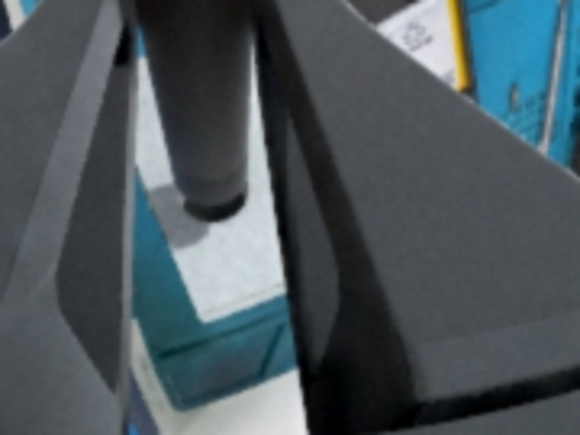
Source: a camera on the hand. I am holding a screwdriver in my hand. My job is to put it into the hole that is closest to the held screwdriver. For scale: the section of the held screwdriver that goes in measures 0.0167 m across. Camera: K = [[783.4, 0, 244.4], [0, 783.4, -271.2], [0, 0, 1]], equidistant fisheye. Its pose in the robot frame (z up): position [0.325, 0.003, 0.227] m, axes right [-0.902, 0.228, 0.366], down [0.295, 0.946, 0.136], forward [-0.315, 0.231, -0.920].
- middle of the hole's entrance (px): (212, 188)
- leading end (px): (210, 173)
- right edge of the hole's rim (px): (248, 189)
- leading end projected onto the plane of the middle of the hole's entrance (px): (212, 190)
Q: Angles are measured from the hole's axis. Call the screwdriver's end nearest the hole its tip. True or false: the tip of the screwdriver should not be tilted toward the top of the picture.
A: False
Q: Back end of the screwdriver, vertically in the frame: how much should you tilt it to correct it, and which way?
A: 7°, down
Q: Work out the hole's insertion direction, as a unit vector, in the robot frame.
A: [0.00, 0.83, -0.55]
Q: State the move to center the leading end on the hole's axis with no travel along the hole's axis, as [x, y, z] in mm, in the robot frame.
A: [-0.2, -0.2, -0.3]
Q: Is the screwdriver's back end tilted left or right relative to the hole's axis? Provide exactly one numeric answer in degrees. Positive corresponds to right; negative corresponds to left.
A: 0
